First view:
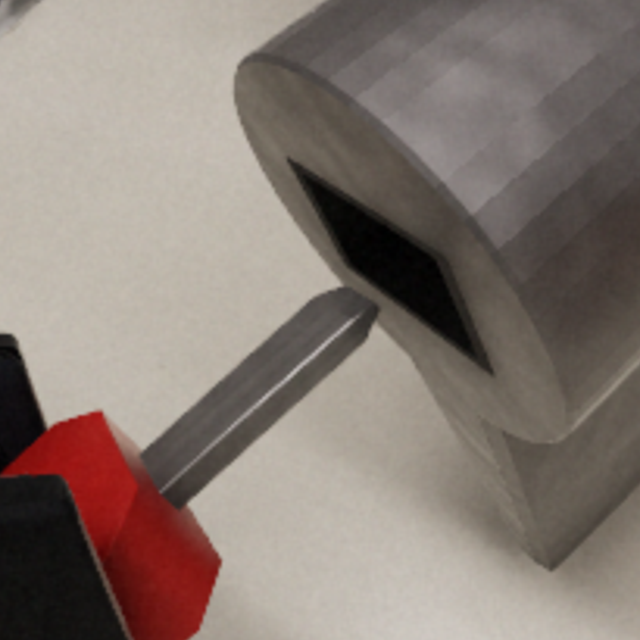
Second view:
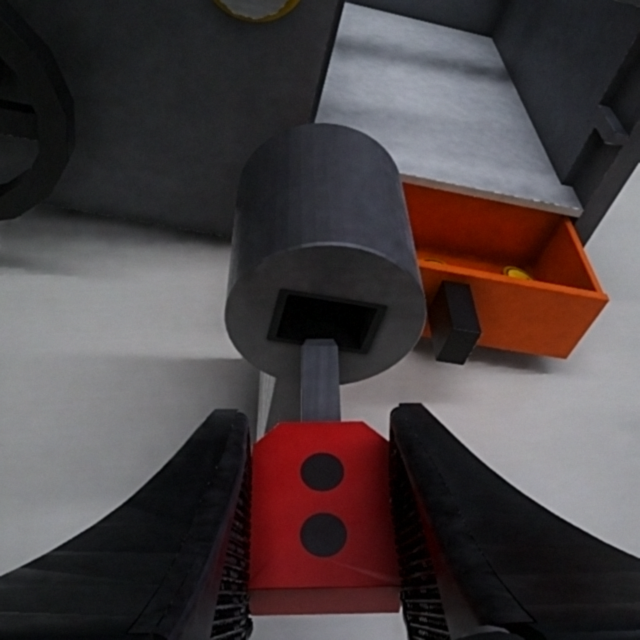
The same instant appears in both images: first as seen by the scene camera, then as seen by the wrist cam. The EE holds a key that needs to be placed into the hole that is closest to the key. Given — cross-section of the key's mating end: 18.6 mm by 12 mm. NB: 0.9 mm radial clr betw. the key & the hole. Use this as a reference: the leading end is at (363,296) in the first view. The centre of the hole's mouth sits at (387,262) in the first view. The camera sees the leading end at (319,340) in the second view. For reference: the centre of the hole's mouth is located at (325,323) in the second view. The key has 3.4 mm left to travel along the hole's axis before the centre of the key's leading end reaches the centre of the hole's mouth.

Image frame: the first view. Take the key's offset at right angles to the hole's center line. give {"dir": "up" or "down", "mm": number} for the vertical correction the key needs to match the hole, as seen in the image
{"dir": "up", "mm": 1.0}

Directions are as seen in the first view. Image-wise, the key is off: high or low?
Low

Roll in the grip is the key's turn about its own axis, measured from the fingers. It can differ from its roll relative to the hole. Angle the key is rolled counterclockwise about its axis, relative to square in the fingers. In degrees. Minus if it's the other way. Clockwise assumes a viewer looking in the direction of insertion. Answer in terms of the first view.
0

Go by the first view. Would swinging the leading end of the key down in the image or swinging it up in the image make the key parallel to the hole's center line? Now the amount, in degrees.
Down, 1 deg

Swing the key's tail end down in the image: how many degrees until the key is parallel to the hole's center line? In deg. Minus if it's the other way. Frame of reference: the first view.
-1

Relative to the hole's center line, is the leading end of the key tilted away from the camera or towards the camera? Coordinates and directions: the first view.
Towards

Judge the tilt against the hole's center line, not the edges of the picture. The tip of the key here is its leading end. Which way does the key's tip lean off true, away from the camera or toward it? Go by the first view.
Toward

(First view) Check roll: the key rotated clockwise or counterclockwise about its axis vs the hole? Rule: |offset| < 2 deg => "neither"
Counterclockwise

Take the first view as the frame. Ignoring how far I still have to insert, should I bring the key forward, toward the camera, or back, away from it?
I should bring it forward.

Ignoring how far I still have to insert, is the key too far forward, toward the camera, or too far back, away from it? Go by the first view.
It's too far back.

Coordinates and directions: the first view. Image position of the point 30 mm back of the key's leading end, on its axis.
(127,510)

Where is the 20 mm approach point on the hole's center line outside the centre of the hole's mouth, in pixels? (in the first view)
(222,403)

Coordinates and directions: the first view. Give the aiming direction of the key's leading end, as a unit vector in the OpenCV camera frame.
[0.73, -0.67, 0.13]

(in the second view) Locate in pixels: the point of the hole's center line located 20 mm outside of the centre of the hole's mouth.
(328,392)

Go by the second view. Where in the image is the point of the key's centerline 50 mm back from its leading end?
(323,555)

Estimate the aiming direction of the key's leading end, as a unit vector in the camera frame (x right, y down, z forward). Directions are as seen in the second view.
[-0.02, -0.73, 0.68]

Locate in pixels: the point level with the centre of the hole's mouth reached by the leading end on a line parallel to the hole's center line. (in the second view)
(319,329)

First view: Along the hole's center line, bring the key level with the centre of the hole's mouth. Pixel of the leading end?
(389,274)
